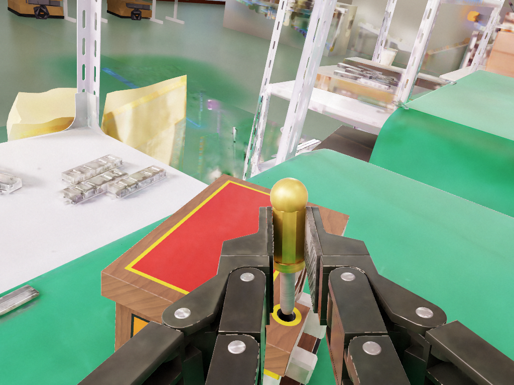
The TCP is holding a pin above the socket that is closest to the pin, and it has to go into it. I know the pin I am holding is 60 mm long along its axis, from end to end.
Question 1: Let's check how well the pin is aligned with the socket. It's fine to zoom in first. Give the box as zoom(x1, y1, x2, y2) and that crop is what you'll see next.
zoom(250, 240, 350, 340)
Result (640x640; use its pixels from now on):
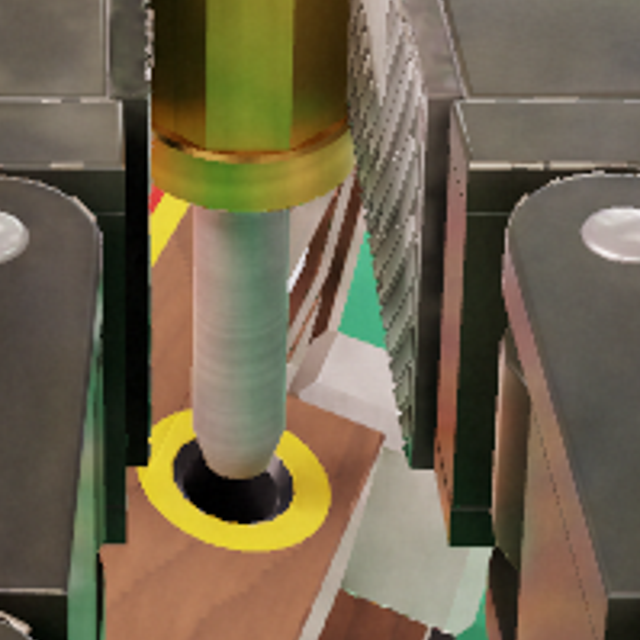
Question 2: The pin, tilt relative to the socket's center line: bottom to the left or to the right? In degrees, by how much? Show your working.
Bottom at (237, 461)
30 mm back along its center line: (244, 66)
If it were straight, that would be at (337, 89)
The difference has a component of 96.0 px to the left
At about 16.71 px/mm, that's 96.0 / 16.71 = 5.7 mm
Its tail end leans asin(5.7 / 30) = 11° that way, so its bottom points to the right
Answer: right, 11°
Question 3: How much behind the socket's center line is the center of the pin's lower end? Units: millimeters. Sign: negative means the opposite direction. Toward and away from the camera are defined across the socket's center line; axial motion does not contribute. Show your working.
Bottom at (237, 461), socket at (233, 477)
Gap along the axis ≈ 3.0 mm
Pushed straight in, it lands at (228, 495)
Its miss has a component of 18.8 px toward the viewer
Scale that way ≈ 10.52 px/mm
Offset = 18.8 / 10.52 = 1.8 mm
Answer: -1.8
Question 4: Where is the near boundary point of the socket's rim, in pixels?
(223, 514)
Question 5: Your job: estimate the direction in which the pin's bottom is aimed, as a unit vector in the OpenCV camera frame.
[0.02, 0.91, 0.41]
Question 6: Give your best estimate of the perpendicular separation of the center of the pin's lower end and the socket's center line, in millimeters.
1.8 mm
